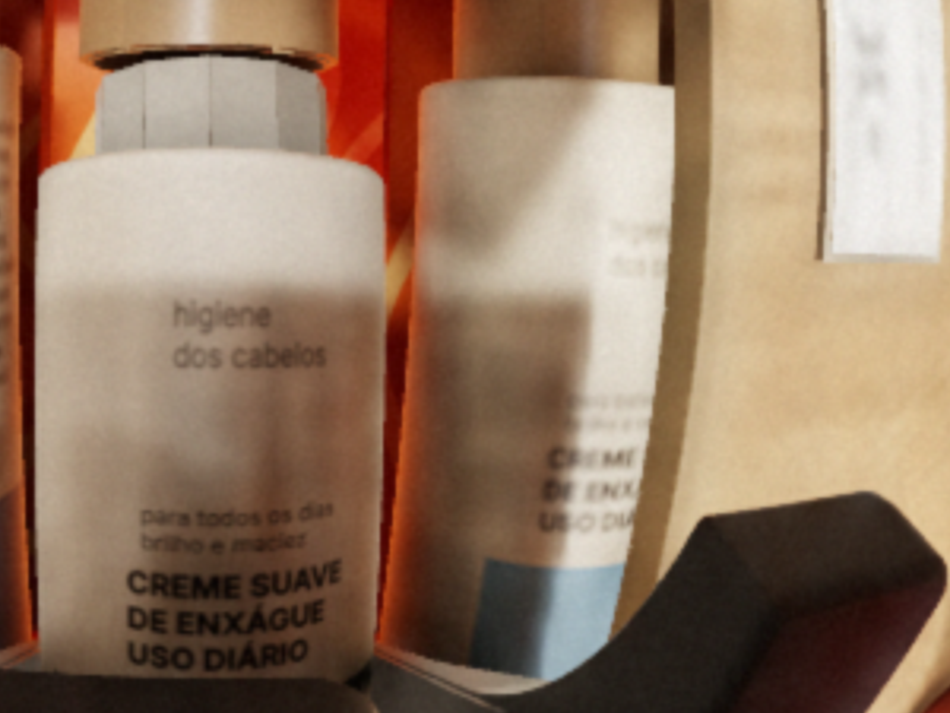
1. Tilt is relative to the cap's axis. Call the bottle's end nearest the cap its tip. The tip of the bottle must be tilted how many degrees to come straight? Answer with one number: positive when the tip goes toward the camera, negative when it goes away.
+10°
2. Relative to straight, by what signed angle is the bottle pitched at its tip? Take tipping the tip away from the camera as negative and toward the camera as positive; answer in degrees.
-10°
